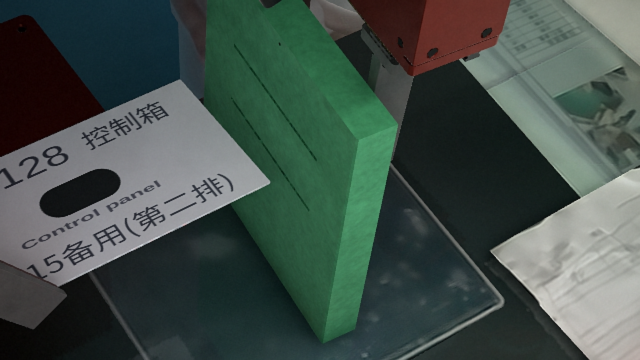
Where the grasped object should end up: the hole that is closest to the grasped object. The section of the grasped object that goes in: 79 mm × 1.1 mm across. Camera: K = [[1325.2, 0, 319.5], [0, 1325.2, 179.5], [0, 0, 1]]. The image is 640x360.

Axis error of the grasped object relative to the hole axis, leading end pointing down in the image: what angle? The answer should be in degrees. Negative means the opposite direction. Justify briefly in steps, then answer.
Leading end at (224, 129)
50 mm back along its center line: (129, 172)
If it were straight, that would be at (125, 166)
The difference has a component of 7.2 px down in the image
At about 2.23 px/mm, that's 7.2 / 2.23 = 3.2 mm
Its rear end leans asin(3.2 / 50) = 4° that way, so its leading end points up in the image
Answer: -4
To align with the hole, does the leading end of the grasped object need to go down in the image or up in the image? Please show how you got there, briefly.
Leading end at (224, 129), hole at (274, 100)
Gap along the axis ≈ 28.1 mm
Pushed straight in, it lands at (277, 109)
Its miss has a component of 9.0 px down in the image
Scale that way ≈ 2.12 px/mm
Offset = 9.0 / 2.12 = 4.2 mm
Answer: up
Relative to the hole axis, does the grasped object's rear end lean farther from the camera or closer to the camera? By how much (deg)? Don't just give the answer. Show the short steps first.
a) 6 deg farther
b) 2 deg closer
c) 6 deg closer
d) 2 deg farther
If it were straight, the grasped object would be seen about 71° from end-on
It's seen about 69° from end-on
Its rear end leans 71 - 69 = 2° closer to the camera, so its leading end points farther from the camera
Answer: b
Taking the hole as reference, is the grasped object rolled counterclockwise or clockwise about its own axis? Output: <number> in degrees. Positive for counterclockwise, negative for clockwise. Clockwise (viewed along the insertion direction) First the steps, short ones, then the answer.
Across its leading end, its midline runs from (181, 79) to (270, 182)
Matched to the hole, that would run from (180, 74) to (270, 187)
So it's rolled about 5° counterclockwise
Answer: 5
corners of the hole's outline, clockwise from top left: (234, 43), (316, 158), (316, 161), (234, 46)
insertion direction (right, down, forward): [0.86, -0.35, 0.37]
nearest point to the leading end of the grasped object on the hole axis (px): (221, 120)
